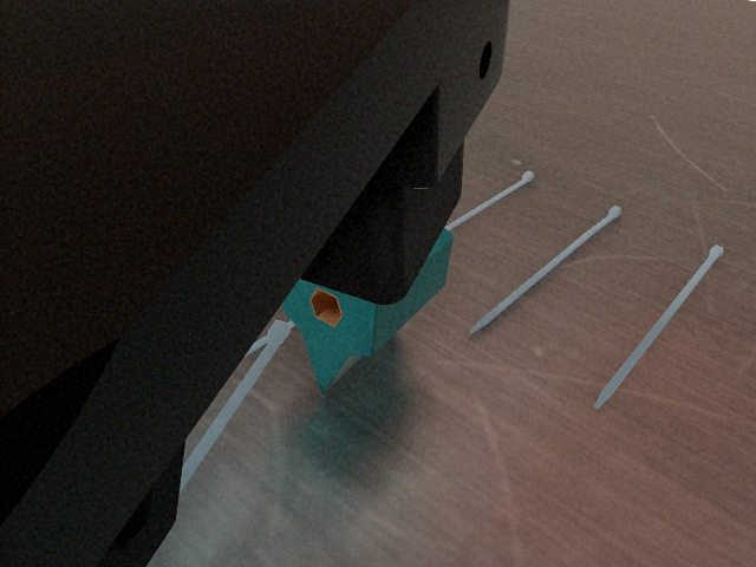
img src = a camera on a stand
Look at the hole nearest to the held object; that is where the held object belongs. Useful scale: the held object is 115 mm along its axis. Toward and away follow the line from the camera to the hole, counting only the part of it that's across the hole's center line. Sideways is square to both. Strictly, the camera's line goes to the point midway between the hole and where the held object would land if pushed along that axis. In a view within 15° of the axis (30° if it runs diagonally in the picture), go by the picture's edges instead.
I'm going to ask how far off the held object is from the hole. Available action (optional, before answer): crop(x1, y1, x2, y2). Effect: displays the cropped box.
crop(150, 170, 390, 410)
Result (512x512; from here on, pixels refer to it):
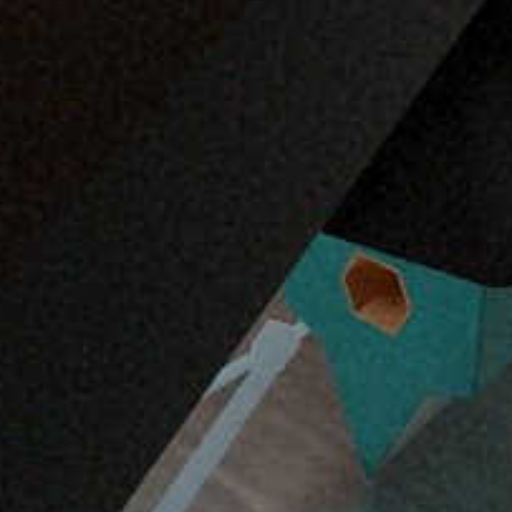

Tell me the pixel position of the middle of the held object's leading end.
(288, 325)

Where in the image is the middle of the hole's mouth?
(375, 293)

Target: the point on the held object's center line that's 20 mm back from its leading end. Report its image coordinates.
(184, 477)

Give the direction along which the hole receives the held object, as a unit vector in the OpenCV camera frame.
[0.54, -0.45, 0.71]

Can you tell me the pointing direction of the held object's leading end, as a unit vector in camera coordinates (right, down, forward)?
[0.42, -0.70, 0.57]

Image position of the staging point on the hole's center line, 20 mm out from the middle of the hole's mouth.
(259, 386)

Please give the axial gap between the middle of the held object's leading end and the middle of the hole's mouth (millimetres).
13.2 mm

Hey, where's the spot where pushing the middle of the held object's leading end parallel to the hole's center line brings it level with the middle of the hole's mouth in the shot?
(364, 267)
